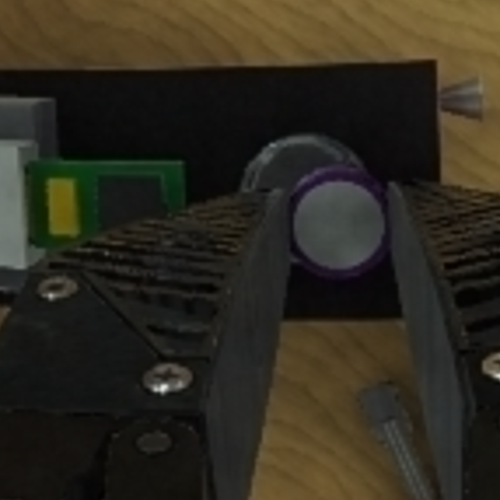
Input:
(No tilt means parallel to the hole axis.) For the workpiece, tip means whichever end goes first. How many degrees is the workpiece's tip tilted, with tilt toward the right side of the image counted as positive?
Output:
-6°
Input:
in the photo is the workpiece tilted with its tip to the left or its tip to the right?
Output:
left
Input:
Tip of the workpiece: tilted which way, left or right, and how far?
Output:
6° to the left
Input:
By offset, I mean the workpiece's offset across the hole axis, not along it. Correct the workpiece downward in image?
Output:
No
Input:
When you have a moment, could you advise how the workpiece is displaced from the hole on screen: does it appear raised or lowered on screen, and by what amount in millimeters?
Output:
Lowered, 1.9 mm
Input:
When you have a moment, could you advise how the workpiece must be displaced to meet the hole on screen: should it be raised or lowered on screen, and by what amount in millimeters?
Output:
Raised, 1.9 mm
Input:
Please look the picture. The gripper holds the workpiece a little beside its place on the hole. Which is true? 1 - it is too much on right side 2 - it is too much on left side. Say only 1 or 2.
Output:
1
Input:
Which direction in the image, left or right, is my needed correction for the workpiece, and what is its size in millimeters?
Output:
Left, 6.7 mm
